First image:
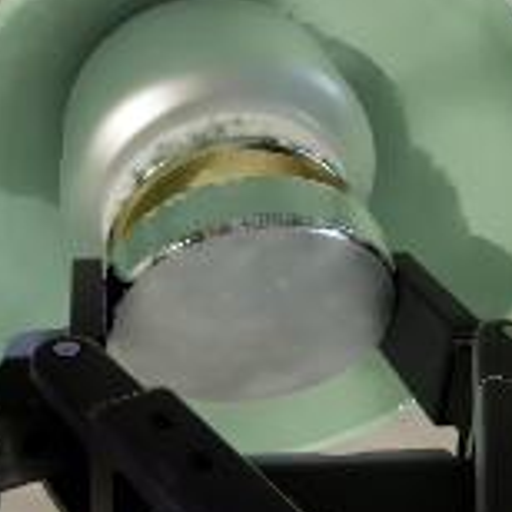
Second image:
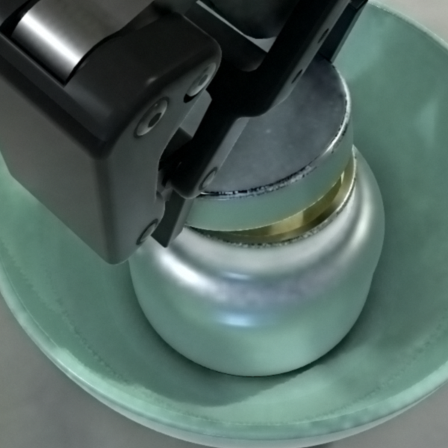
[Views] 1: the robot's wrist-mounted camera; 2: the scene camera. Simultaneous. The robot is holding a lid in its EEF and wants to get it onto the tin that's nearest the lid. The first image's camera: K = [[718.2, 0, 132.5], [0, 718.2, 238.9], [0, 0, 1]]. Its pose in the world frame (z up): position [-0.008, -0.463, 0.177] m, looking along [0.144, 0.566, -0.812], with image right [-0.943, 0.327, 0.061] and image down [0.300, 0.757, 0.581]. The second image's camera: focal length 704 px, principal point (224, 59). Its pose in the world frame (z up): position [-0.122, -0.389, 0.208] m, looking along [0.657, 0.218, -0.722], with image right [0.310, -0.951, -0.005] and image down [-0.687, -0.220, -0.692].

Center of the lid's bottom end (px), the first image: (243, 279)
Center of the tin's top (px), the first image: (234, 249)
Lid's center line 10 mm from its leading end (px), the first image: (250, 314)
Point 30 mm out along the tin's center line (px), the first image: (261, 339)
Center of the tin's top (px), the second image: (254, 154)
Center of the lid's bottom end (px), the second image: (238, 138)
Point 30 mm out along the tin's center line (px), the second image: (257, 84)
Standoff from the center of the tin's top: 5.5 mm
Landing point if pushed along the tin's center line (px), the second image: (238, 150)
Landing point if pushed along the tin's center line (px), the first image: (238, 265)

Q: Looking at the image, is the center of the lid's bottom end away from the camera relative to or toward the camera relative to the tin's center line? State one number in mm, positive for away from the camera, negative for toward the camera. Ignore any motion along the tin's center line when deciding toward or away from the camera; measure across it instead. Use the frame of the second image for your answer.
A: 1.5

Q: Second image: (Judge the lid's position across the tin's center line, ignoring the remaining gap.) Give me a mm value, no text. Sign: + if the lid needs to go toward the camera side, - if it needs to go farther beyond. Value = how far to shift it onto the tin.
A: 1.5

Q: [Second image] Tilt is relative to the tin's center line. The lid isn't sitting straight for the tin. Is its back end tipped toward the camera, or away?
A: Away

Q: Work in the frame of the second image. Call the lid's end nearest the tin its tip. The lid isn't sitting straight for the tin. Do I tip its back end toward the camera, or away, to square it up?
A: Toward

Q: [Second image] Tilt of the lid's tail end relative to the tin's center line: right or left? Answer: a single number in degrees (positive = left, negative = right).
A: 8.1

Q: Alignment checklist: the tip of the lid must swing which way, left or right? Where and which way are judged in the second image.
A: left
